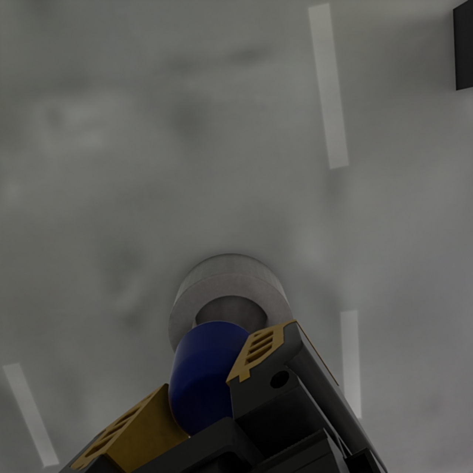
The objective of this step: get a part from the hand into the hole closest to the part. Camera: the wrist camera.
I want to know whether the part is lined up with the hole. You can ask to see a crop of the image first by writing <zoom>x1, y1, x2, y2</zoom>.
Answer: <zoom>120, 253, 340, 473</zoom>
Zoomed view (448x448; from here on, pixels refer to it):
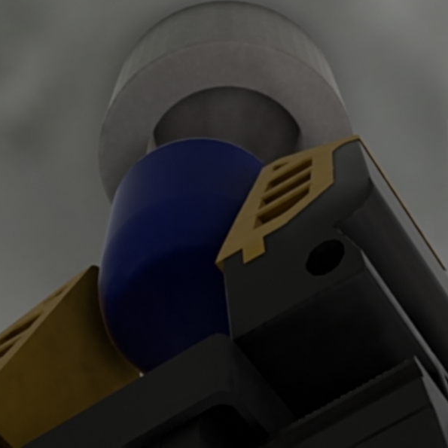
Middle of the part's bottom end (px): [198, 211]
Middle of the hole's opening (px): [227, 160]
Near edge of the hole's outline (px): [228, 85]
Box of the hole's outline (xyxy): [147, 86, 306, 229]
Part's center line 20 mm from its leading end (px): [198, 262]
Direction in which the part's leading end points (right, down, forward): [-0.05, -0.25, 0.97]
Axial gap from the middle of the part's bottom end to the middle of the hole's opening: 16.7 mm
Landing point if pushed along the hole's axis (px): [200, 176]
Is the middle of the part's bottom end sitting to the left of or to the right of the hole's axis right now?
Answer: Left
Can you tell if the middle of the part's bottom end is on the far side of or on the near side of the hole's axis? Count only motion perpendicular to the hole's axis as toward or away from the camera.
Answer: Far side
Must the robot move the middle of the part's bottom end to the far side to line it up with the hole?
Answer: No
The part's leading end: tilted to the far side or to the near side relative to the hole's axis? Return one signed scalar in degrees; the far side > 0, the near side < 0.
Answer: 0.3
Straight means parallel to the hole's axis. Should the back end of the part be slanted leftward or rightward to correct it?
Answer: It should be slanted leftward.
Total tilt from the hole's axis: 1.6°
